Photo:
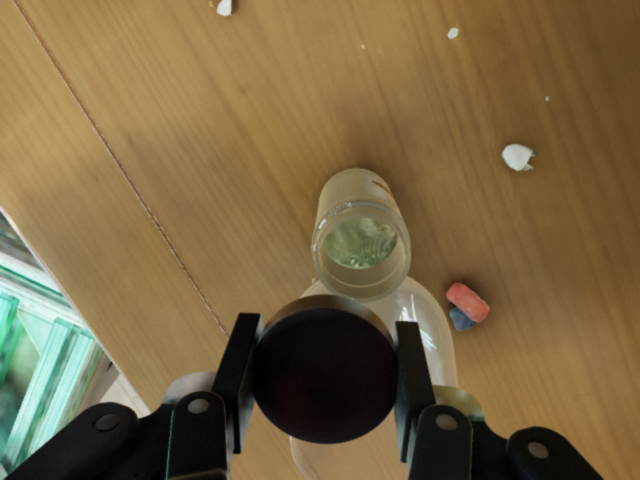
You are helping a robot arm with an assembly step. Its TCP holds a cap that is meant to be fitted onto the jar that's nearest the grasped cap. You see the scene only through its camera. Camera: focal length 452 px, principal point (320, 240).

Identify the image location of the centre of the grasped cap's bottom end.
(325, 359)
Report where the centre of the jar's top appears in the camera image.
(362, 259)
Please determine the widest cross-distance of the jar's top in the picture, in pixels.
97 px
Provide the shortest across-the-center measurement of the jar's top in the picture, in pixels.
88 px
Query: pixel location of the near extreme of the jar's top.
(361, 212)
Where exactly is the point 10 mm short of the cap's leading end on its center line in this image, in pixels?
(324, 376)
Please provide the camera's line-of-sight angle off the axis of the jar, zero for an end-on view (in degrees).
22°
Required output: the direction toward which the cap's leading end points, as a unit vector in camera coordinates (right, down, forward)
[0.05, -0.24, 0.97]
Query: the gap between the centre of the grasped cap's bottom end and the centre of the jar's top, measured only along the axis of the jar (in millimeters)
45.2 mm
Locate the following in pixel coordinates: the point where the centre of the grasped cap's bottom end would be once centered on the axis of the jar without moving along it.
(368, 315)
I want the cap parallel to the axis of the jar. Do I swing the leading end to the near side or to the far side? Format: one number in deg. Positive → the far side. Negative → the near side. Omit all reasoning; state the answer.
-6
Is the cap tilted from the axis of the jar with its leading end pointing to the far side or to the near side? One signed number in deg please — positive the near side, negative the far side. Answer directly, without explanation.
-6
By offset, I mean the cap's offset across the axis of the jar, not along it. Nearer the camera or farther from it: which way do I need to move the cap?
Nearer the camera.
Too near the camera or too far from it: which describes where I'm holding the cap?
Too far from it.
